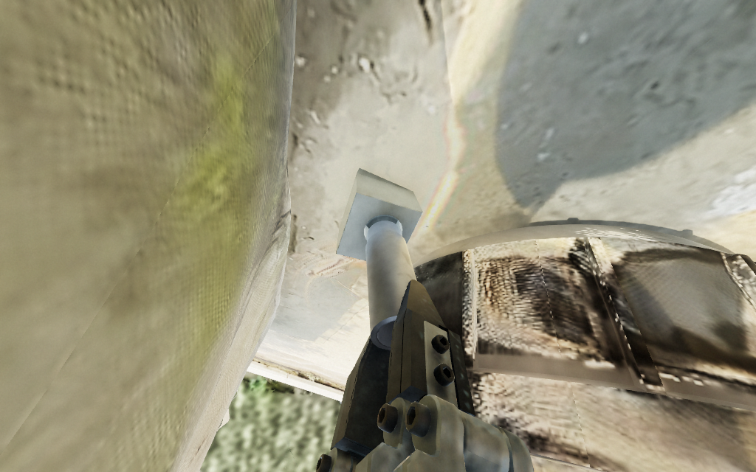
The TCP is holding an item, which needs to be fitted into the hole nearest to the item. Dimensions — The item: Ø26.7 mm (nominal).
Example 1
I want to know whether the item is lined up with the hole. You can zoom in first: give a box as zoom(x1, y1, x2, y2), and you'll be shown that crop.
zoom(310, 200, 470, 360)
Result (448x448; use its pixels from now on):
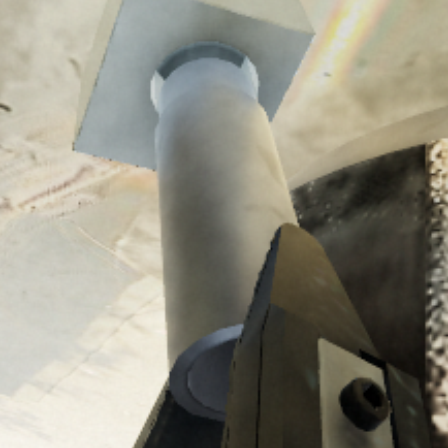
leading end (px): (206, 98)
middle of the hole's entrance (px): (204, 89)
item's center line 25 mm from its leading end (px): (217, 162)
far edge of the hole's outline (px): (211, 132)
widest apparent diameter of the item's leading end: 95 px
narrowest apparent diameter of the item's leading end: 77 px
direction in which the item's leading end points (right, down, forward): [-0.07, -0.56, 0.82]
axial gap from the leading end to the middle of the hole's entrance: 7.8 mm
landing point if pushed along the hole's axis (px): (204, 82)
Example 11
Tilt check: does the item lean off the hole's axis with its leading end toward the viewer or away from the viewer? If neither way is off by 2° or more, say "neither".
neither
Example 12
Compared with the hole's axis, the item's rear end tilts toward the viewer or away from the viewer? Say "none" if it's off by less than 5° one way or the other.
none
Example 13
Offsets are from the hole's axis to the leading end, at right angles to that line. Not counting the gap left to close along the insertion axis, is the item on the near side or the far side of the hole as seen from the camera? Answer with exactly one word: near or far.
near
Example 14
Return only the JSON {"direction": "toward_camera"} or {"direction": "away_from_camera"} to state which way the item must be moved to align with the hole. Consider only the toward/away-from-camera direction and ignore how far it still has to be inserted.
{"direction": "away_from_camera"}
